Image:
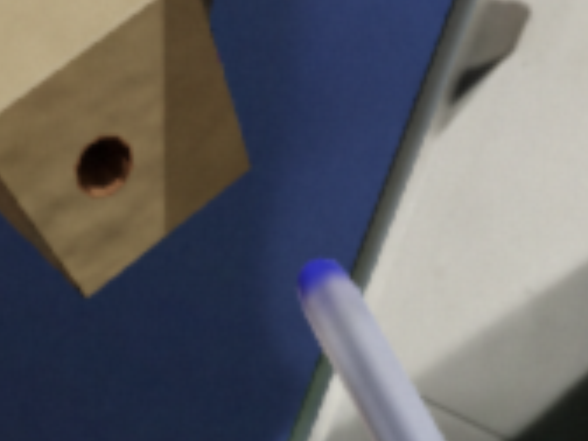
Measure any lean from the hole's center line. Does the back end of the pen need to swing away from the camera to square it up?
Yes
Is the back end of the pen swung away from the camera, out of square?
No
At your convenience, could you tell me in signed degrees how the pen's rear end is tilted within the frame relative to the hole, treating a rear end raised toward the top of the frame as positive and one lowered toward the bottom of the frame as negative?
-15°
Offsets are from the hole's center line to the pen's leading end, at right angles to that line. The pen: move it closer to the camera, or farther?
Closer
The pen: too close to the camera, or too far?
Too far
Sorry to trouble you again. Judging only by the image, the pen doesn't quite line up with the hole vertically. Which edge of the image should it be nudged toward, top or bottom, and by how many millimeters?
Bottom, 10.8 mm
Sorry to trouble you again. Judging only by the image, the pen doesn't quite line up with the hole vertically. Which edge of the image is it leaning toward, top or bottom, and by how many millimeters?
Top, 10.8 mm
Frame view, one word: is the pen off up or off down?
up
